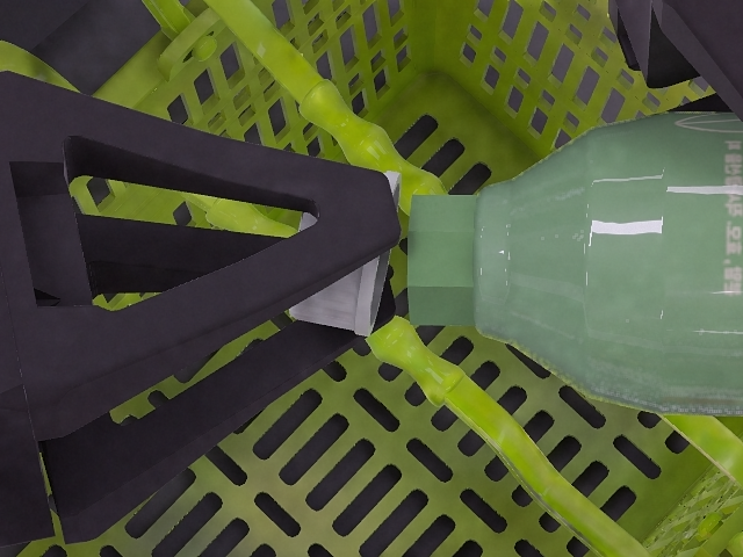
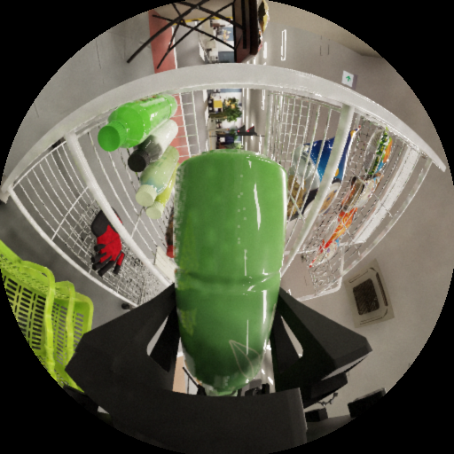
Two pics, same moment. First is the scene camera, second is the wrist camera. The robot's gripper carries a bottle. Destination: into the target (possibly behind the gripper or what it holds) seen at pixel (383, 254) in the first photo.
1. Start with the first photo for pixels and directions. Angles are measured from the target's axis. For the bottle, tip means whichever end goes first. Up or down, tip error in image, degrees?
Down 10°
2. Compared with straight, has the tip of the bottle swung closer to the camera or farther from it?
farther
